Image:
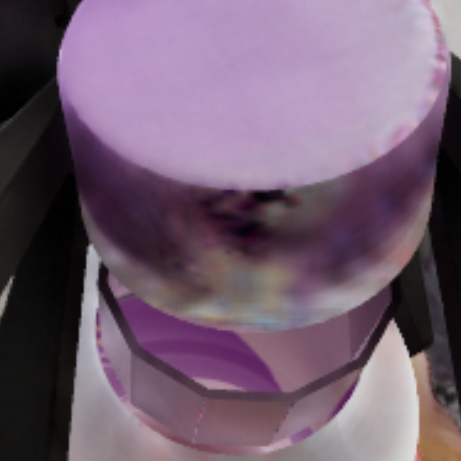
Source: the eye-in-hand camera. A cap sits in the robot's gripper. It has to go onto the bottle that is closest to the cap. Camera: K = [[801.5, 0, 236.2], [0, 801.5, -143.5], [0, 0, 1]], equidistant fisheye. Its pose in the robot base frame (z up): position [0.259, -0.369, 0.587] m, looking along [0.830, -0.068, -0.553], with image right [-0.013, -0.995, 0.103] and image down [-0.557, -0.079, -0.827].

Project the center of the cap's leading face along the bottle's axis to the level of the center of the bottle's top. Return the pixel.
[250, 203]
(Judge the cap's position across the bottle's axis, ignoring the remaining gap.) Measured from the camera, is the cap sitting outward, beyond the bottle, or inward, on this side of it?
Outward
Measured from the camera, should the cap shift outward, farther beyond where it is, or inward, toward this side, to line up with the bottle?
Inward
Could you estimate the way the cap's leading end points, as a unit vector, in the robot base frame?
[-0.09, -0.13, -0.99]
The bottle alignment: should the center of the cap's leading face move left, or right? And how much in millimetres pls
right, 2.4 mm
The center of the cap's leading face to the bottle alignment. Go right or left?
right
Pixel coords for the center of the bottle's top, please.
[253, 262]
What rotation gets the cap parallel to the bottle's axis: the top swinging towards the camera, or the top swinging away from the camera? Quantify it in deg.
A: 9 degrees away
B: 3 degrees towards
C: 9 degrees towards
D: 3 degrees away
B
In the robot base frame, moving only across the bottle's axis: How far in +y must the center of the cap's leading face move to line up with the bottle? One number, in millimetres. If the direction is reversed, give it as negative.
-0.1
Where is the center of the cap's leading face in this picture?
[255, 180]
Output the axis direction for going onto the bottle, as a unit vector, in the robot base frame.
[0.00, 0.00, -1.00]
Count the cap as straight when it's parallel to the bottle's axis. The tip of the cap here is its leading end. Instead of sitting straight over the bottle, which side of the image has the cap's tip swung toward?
Right
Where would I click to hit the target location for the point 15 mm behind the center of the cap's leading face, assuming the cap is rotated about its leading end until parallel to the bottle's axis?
[270, 116]
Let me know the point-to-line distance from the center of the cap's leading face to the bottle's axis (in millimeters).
10.0 mm
